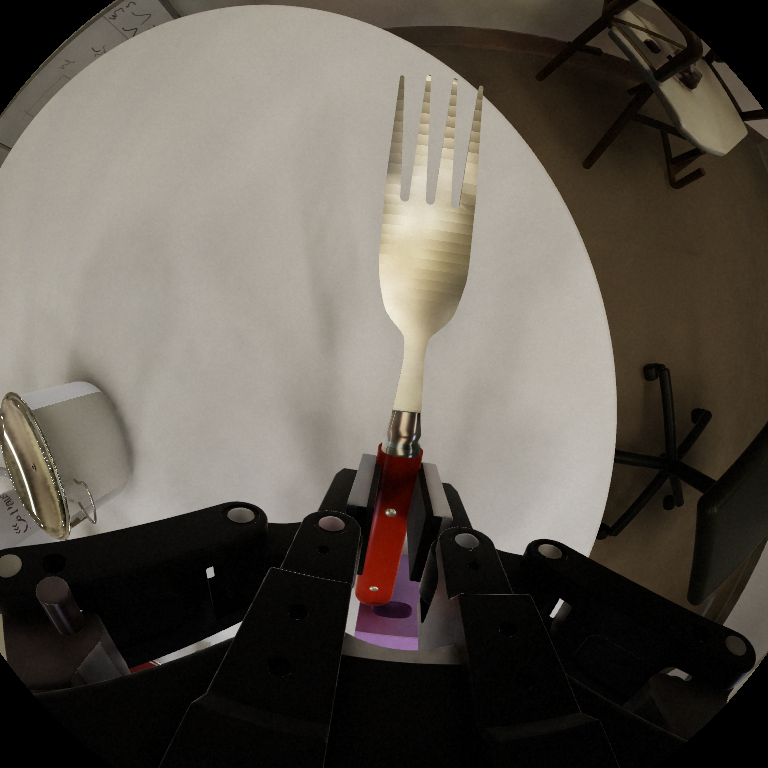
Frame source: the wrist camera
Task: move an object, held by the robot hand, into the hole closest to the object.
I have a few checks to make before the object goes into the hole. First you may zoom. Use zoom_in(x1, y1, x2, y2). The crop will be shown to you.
zoom_in(280, 480, 440, 640)
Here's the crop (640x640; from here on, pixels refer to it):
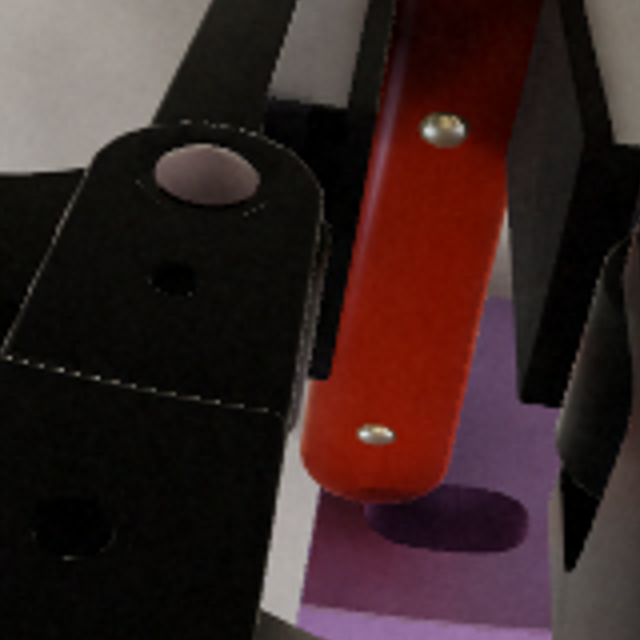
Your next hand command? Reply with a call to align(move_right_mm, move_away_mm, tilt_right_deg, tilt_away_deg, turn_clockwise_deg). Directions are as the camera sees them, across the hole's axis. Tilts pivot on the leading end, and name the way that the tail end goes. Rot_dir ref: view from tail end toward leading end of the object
align(9.9, -2.1, 0, 11, 0)
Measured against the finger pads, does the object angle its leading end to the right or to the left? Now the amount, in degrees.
2° right
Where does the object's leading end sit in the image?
(368,488)
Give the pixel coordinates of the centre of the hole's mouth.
(447,517)
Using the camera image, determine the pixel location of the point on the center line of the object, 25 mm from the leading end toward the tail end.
(387,376)
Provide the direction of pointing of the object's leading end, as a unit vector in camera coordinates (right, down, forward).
[-0.10, 0.93, 0.35]
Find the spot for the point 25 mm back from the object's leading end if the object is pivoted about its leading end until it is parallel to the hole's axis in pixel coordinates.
(392,346)
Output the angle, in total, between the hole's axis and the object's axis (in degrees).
11
